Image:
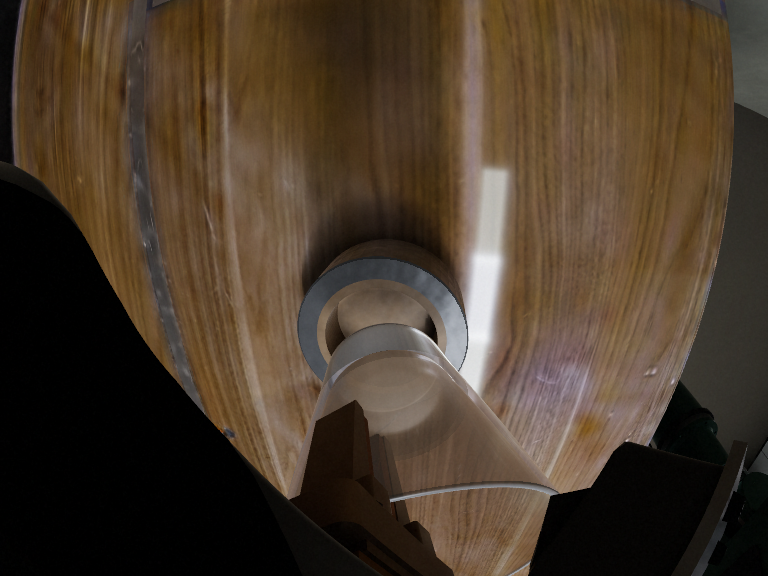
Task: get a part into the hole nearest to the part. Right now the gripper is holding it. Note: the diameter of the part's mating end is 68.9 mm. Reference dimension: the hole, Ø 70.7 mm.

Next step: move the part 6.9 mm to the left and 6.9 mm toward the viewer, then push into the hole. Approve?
No. That move goes the wrong way. Tilt the part's rear end 14 deg to the left, pivoting on its leading end. Move the part 6.9 mm to the left and 6.9 mm away from the viewer. Then push it straight in.
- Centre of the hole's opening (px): (380, 341)
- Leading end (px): (385, 371)
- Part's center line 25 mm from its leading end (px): (391, 403)
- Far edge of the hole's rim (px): (369, 385)
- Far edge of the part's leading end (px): (374, 413)
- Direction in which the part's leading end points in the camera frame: [-0.11, -0.40, 0.91]
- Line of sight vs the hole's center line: 31 deg
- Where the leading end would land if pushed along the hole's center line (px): (393, 334)
